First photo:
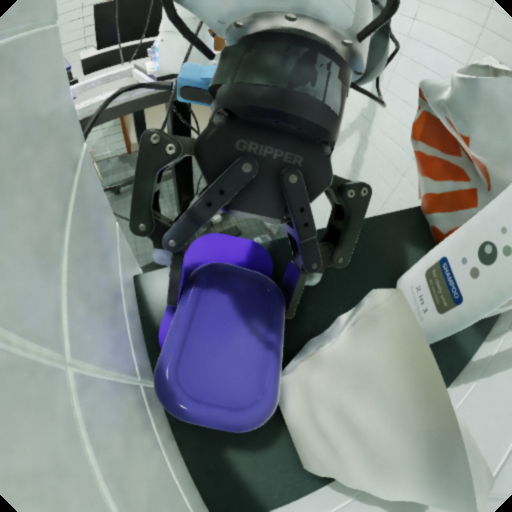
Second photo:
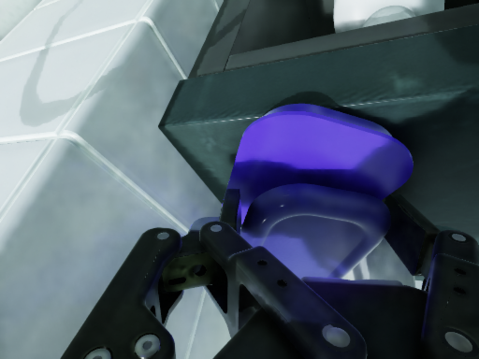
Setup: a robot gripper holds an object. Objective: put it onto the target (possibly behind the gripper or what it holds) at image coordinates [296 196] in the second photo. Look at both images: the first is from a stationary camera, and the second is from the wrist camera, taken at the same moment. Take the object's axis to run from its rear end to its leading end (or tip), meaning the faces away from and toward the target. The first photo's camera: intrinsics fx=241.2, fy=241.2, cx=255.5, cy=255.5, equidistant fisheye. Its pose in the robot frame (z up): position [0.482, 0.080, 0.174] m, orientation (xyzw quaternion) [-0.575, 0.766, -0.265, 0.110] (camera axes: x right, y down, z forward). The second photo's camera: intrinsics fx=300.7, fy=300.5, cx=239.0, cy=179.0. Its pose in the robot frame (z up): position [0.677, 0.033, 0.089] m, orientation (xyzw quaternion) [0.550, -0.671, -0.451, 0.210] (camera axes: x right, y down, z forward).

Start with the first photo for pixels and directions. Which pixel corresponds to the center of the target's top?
(219, 297)
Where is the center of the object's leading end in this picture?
(227, 336)
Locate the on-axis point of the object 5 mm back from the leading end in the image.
(229, 333)
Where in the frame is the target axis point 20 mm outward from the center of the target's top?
(219, 285)
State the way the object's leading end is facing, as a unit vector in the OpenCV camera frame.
[-0.29, 0.68, 0.67]
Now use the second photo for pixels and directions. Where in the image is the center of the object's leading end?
(295, 252)
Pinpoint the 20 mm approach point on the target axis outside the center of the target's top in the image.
(291, 233)
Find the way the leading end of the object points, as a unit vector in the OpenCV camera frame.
[0.05, -0.72, 0.69]
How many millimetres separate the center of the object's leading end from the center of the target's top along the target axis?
17.4 mm
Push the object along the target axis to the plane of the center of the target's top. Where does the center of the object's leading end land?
(299, 224)
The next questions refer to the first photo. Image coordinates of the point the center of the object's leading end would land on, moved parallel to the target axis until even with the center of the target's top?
(227, 342)
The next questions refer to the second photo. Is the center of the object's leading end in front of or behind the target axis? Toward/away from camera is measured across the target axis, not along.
behind
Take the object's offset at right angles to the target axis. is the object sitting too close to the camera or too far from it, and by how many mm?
too far from the camera, 33.1 mm
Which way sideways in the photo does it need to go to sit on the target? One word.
left
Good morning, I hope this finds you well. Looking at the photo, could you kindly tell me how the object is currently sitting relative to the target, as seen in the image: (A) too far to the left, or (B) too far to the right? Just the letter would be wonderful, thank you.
B
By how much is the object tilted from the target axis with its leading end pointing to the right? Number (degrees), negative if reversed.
-10
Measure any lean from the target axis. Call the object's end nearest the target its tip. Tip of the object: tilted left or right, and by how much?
Left by 10°
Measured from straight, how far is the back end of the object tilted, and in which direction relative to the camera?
12°, toward the camera
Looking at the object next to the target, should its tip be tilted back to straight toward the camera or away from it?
Its tip should be tilted back toward the camera.
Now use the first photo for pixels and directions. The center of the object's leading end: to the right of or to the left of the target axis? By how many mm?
6.6 mm right
